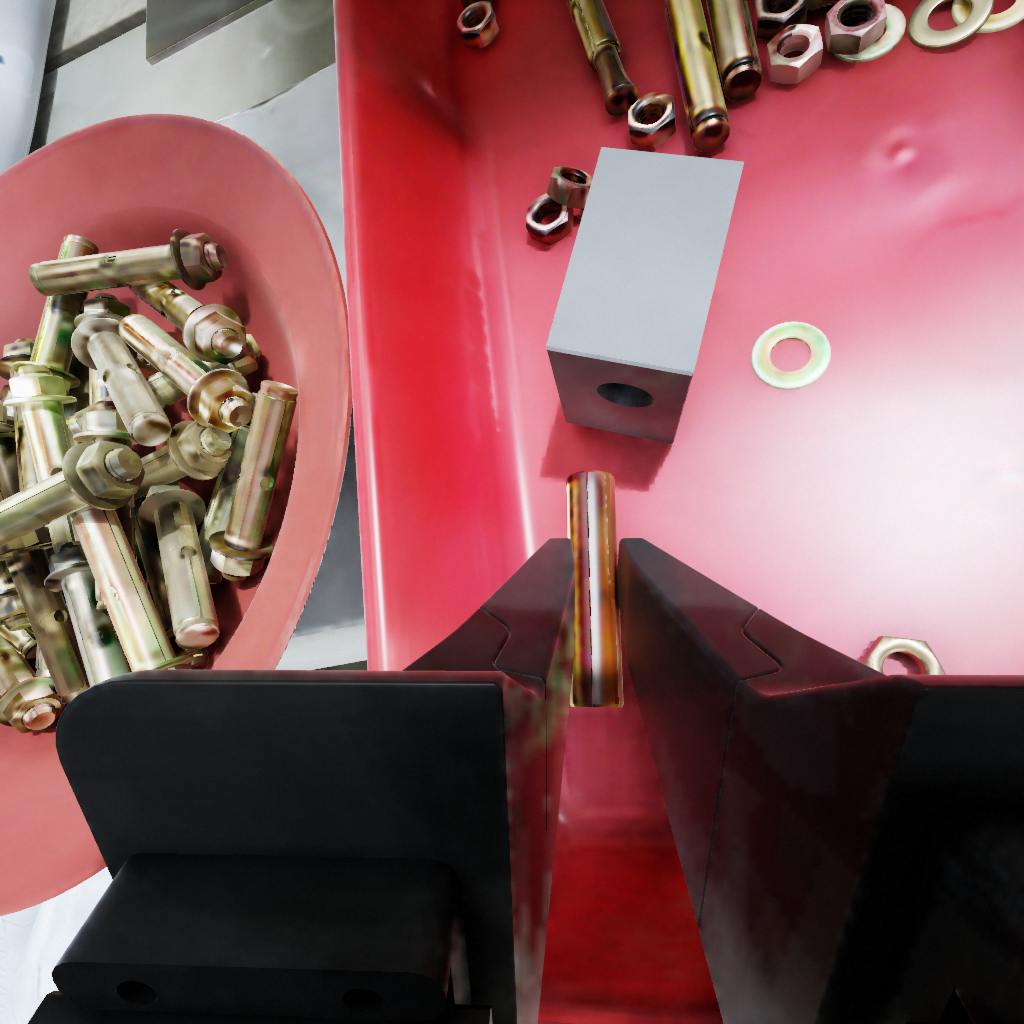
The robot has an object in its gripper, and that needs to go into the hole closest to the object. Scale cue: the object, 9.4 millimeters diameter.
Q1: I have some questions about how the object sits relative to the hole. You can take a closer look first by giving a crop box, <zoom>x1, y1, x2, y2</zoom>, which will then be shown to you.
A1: <zoom>430, 330, 830, 730</zoom>
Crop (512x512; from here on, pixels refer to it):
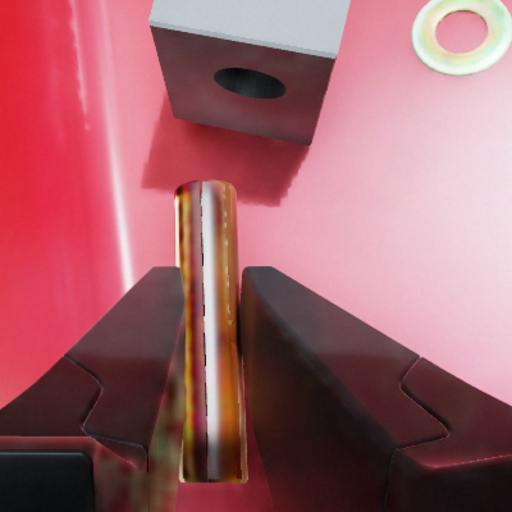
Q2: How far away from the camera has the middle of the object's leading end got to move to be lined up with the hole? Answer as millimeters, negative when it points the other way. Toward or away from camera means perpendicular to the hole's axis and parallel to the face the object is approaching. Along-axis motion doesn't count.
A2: -0.3
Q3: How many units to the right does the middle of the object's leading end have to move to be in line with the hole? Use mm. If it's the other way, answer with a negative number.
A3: 2.6
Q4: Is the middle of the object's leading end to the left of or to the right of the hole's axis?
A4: left
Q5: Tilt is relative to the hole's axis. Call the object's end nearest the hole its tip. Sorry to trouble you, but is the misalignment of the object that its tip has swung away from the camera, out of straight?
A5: Yes
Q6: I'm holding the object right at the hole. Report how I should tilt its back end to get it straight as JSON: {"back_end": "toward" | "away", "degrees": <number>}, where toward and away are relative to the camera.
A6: {"back_end": "away", "degrees": 8}
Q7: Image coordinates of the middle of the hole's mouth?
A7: (249, 83)
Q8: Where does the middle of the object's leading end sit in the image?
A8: (204, 189)
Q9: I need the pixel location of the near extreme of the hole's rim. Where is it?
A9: (253, 70)
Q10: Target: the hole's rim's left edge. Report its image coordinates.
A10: (213, 75)
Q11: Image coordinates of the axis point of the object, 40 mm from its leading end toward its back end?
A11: (212, 463)
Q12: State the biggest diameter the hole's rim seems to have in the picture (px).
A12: 74 px
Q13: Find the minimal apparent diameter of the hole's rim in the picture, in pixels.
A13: 27 px
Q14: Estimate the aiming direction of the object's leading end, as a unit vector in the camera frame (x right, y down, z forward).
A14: [0.01, -0.95, 0.30]
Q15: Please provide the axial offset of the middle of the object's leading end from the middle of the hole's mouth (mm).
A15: 17.9 mm
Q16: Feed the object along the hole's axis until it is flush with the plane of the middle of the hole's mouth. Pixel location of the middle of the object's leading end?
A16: (233, 80)
